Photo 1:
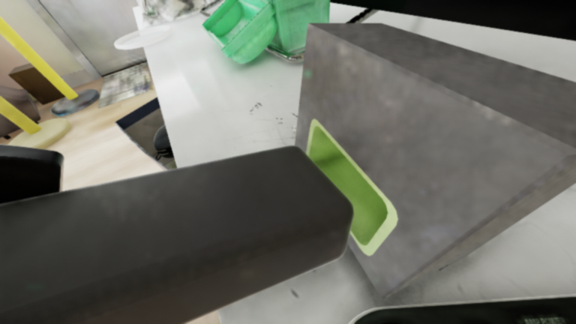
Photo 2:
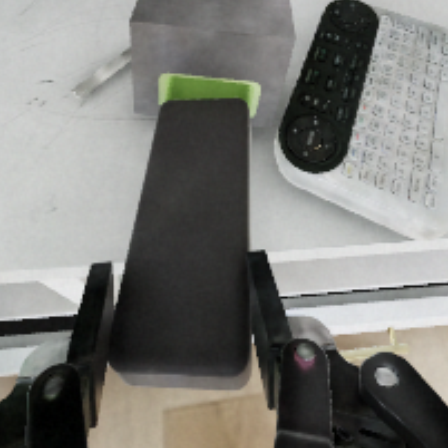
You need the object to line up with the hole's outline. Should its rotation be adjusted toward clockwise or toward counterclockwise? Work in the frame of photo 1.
It should be adjusted toward clockwise.

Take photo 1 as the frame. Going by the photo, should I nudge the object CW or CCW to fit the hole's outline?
Nudge it 11.1° CW.

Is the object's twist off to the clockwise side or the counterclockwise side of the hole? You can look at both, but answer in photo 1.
counterclockwise

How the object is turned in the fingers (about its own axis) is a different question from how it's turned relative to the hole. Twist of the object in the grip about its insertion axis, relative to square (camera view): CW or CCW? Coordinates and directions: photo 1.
CCW

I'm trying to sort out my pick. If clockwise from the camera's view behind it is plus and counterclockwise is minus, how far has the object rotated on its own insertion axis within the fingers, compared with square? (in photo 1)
-8.7°

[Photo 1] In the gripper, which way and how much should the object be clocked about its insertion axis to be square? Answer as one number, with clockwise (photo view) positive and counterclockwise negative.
8.7°

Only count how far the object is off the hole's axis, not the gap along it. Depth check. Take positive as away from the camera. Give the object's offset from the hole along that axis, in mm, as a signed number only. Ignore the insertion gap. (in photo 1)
+4.0

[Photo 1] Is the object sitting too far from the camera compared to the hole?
Yes

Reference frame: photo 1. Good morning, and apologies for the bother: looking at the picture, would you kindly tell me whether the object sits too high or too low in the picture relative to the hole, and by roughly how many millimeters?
Too low, by 2.3 mm

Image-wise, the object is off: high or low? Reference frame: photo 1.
Low

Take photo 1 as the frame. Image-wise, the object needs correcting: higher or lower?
Higher
